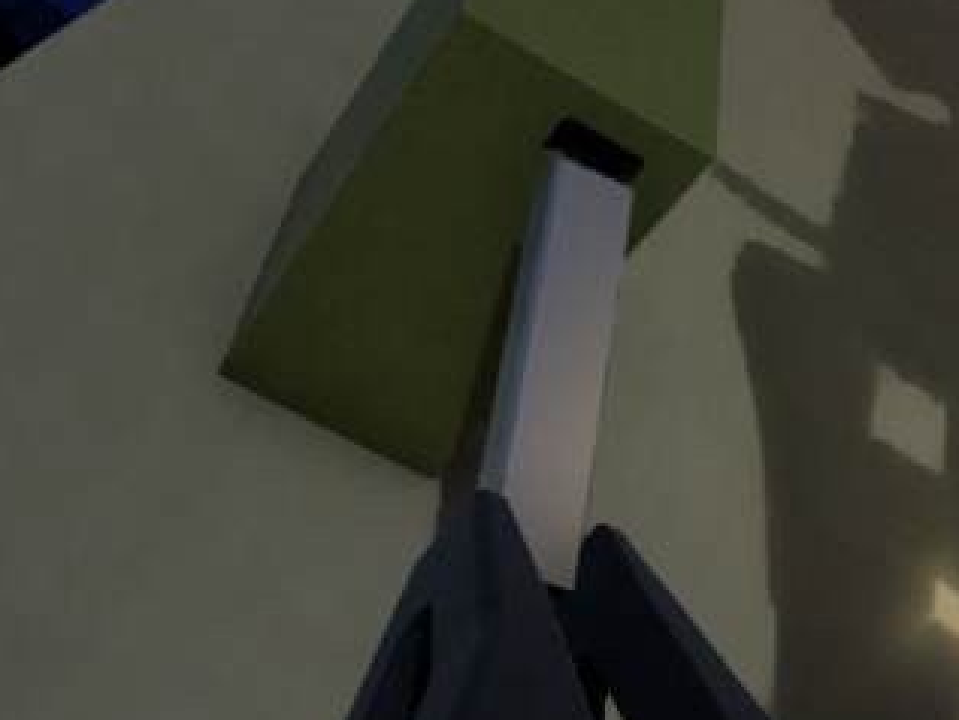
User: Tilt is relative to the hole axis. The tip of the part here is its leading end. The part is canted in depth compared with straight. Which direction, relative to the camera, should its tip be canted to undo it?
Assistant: Away from the camera
